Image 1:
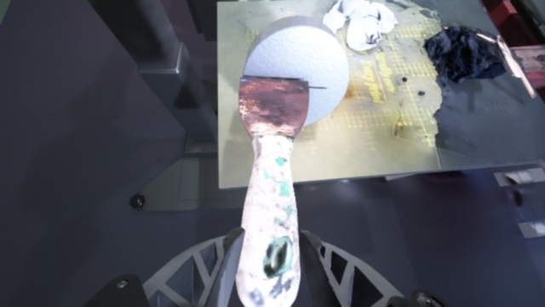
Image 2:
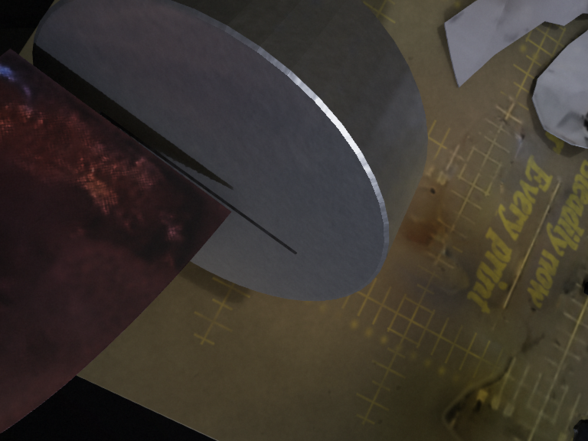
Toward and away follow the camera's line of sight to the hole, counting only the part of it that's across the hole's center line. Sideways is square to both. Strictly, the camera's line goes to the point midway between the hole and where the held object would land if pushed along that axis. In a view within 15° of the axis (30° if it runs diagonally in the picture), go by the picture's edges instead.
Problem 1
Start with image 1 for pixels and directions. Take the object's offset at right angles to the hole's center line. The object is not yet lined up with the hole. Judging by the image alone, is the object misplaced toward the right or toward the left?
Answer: Toward the left
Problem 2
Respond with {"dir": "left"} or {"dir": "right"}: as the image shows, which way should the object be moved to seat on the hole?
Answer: {"dir": "right"}
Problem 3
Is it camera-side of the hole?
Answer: Yes.
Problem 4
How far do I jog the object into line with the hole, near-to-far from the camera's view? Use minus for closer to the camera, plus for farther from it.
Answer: +16 mm
